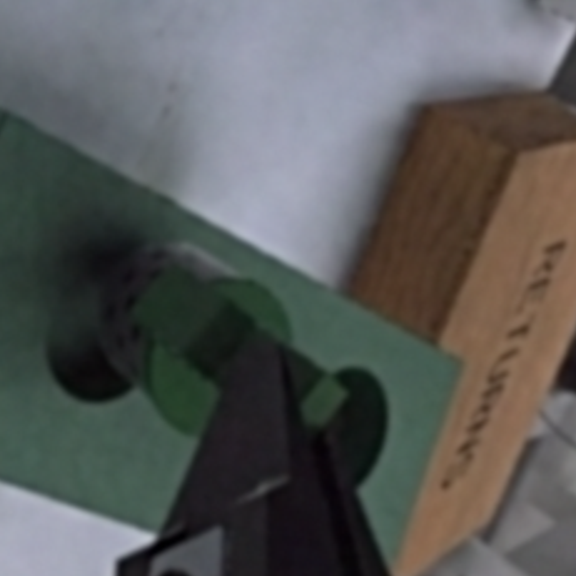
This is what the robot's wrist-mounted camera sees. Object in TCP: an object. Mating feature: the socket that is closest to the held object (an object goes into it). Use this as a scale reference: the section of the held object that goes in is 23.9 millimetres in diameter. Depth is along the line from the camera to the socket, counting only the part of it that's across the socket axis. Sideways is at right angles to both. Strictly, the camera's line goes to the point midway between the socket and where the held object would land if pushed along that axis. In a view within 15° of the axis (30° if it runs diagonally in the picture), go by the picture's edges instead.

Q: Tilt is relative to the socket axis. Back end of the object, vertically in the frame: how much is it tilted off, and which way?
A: 8°, down

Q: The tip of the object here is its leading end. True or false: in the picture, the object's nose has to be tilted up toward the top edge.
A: False

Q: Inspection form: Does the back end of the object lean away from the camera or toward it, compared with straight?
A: The back end leans 11° toward the camera.

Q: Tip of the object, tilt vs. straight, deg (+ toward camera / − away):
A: -11°

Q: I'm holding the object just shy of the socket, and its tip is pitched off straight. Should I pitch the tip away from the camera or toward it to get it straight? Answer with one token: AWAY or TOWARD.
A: TOWARD

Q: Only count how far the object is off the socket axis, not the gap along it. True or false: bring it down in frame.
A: True

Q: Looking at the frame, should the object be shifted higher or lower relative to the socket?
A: Lower

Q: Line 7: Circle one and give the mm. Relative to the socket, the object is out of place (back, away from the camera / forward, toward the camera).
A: Back, away from the camera, 4.3 mm

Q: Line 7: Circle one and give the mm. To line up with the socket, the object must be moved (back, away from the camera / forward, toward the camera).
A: Forward, toward the camera, 4.3 mm
